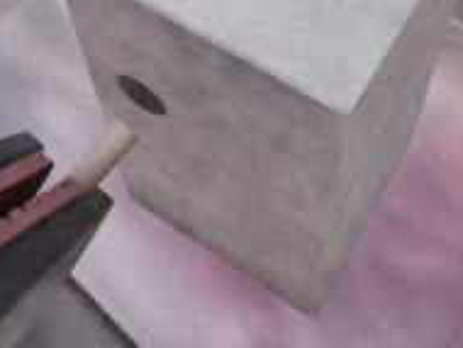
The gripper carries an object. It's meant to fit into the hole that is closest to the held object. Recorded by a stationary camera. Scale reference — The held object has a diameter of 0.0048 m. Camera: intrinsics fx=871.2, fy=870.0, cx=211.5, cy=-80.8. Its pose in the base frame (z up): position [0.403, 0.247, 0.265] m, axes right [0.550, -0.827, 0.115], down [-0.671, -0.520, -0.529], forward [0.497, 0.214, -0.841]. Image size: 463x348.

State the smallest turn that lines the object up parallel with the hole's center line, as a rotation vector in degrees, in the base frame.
[0, 12, 7]

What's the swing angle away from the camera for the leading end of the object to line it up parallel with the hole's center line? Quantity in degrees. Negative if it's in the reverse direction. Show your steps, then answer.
If it were straight, the object would be seen about 74° from end-on
It's seen about 87° from end-on
Its rear end leans 87 - 74 = 13° away from the camera, so its leading end points toward the camera
Answer: 13

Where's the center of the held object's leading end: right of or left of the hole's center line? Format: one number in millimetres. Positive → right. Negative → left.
1.7

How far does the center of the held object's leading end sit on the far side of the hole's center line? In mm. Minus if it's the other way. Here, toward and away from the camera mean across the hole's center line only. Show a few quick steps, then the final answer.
Leading end at [128, 129], hole at [140, 95]
Gap along the axis ≈ 5.3 mm
Pushed straight in, it lands at [147, 103]
Its miss has a component of 2.9 px away from the camera
Scale that way ≈ 1.92 px/mm
Offset = 2.9 / 1.92 = 1.5 mm
Answer: 1.5

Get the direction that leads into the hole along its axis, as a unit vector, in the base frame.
[1.00, 0.00, 0.00]

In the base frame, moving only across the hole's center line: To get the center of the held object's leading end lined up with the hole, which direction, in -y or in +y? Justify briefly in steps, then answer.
Move right ≈ -1.7 mm, along [0.00, -0.98, -0.18]
Move away from the camera ≈ -1.5 mm, along [0.00, 0.18, -0.98]
y: -1.7 × -0.98 + -1.5 × 0.18 = 1.4 mm
Answer: +y

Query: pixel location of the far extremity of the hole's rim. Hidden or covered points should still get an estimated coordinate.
[135, 102]

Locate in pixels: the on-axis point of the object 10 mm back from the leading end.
[84, 177]

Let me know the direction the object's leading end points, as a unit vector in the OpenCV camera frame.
[0.65, -0.70, 0.28]
